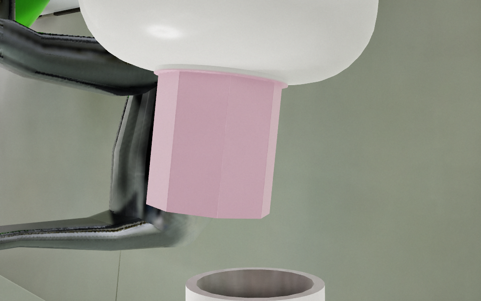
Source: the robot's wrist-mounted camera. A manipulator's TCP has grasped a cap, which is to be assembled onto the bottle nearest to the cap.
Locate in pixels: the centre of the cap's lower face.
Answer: (254, 282)

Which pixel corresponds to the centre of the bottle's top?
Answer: (209, 209)

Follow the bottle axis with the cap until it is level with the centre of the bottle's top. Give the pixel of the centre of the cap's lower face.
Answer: (262, 205)

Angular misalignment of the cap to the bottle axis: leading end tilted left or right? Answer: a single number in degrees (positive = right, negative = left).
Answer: -5.7

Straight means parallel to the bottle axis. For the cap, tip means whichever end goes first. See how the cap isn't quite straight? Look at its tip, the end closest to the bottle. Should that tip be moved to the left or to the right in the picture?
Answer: Right

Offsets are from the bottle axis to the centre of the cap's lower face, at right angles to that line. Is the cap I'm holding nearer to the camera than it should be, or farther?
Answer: It's farther than it should be.

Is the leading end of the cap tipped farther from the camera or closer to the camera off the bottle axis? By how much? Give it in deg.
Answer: 0.3° farther

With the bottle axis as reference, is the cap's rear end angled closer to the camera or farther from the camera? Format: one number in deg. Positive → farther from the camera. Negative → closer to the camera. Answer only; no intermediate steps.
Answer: -0.3
